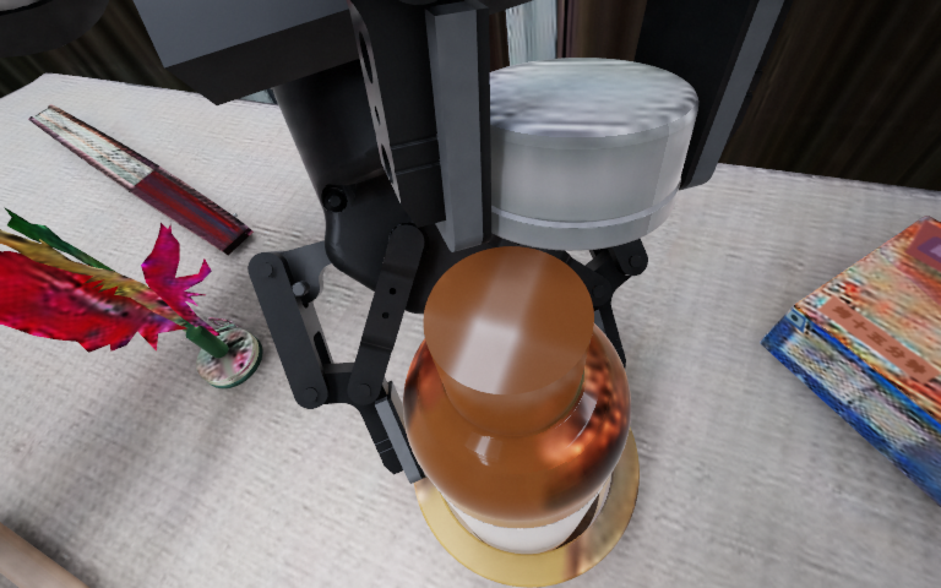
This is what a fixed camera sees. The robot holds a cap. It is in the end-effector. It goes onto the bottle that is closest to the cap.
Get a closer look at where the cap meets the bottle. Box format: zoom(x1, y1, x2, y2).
zoom(350, 10, 830, 490)
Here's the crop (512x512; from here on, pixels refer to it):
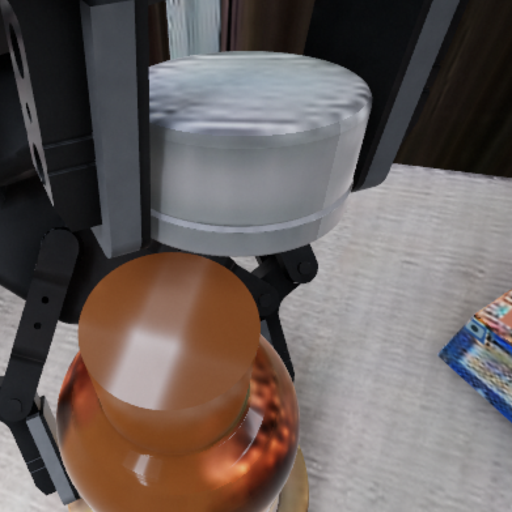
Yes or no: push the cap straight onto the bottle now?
No. Tilt the cap's tail end 3° to the left and 15° toward the viewer, pivoting on its bottom. Shift the cap 11.9 mm to the left and 20.7 mm toward the viewer. Then guide it straight on.
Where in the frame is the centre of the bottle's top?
(166, 323)
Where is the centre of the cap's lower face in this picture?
(228, 192)
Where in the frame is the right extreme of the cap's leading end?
(343, 190)
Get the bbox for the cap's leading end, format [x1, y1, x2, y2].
[118, 145, 345, 257]
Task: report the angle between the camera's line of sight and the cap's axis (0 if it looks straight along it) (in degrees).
61
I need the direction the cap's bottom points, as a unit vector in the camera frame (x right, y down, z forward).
[0.06, 0.74, 0.67]
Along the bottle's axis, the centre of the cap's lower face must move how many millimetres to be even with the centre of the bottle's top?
12.4 mm
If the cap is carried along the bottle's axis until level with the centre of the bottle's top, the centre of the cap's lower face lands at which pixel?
(225, 236)
